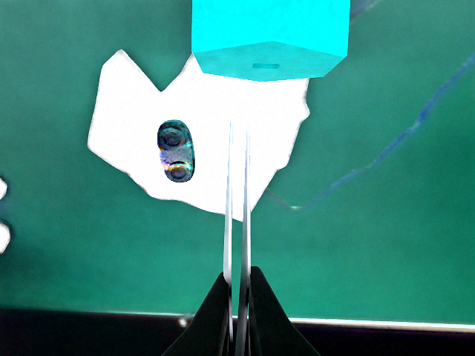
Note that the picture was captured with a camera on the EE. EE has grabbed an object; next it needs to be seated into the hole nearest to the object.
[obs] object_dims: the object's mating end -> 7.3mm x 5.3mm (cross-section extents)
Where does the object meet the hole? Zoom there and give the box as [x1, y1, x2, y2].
[130, 0, 370, 240]
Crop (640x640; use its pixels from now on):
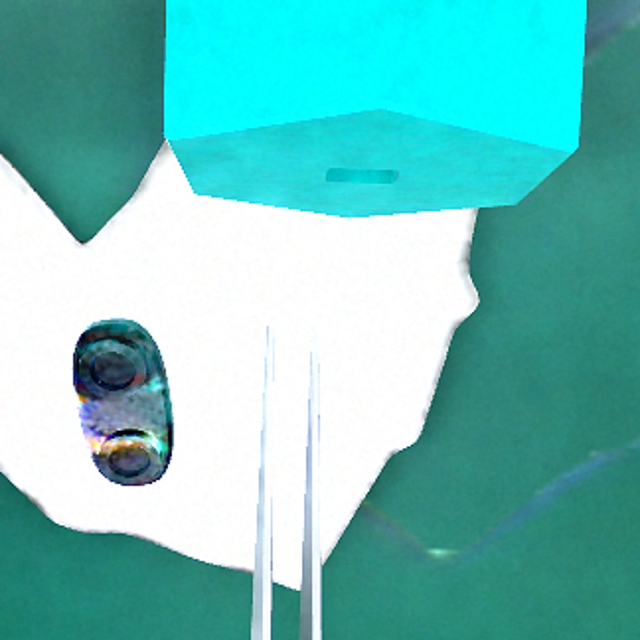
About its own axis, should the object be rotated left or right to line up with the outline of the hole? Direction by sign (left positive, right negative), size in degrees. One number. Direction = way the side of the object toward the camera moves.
13.8
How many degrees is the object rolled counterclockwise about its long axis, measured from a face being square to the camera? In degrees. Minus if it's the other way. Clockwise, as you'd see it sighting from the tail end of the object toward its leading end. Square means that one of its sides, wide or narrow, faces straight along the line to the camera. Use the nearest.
-13.4
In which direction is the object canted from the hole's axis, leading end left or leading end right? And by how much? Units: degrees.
Left, 0.5°
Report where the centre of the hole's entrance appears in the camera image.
[361, 176]
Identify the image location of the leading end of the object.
[292, 326]
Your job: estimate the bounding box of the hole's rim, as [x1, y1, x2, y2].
[324, 168, 400, 184]
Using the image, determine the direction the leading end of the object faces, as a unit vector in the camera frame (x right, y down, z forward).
[0.02, -1.00, -0.07]
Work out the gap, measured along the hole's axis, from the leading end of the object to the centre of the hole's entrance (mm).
16.6 mm
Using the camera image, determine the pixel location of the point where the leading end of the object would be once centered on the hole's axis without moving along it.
[355, 327]
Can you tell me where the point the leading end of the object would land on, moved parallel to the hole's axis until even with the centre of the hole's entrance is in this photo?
[297, 175]
